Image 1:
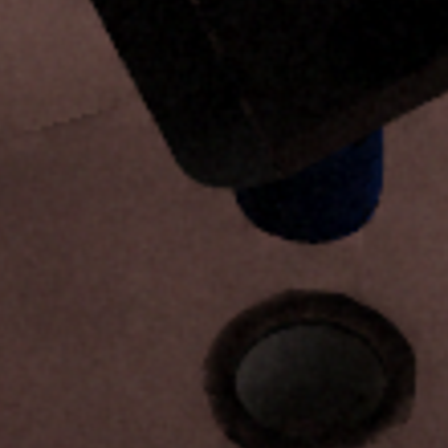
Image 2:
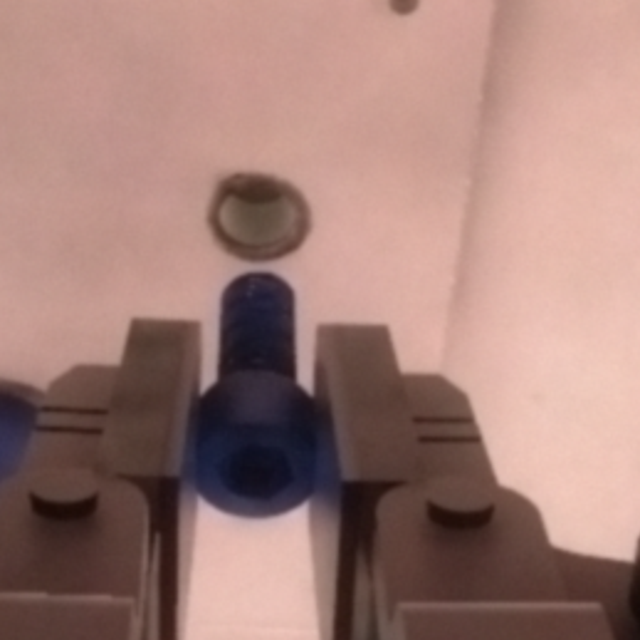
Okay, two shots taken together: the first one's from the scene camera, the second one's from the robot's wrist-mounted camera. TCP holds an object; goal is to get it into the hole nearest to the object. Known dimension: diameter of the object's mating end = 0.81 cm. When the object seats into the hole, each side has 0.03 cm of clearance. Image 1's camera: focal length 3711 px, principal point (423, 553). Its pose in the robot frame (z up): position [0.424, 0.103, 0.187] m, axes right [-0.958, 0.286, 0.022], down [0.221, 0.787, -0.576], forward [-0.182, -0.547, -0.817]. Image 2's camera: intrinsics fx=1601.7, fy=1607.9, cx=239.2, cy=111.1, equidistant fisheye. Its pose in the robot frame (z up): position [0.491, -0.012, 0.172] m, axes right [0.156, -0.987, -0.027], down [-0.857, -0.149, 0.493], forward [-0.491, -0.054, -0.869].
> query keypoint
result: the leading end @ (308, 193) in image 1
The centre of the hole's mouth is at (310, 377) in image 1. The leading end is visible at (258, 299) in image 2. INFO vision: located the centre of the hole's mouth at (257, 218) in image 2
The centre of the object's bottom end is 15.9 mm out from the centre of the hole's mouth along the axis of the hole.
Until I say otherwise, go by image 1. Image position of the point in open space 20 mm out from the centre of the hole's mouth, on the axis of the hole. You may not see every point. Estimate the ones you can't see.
(309, 149)
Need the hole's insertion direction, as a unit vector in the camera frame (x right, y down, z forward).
[-0.02, 0.58, 0.82]
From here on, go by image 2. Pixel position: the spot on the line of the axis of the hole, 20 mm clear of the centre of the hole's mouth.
(253, 320)
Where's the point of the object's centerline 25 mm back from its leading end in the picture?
(255, 452)
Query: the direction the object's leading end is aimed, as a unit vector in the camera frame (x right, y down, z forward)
[0.02, -0.49, 0.87]
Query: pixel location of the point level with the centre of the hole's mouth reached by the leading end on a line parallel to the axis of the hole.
(260, 218)
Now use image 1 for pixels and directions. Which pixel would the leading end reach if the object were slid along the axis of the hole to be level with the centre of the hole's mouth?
(309, 371)
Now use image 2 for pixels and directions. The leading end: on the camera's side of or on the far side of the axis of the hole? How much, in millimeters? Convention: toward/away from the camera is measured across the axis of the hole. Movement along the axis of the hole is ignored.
Far side, 0.1 mm
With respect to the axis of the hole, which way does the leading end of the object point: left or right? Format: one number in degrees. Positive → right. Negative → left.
0
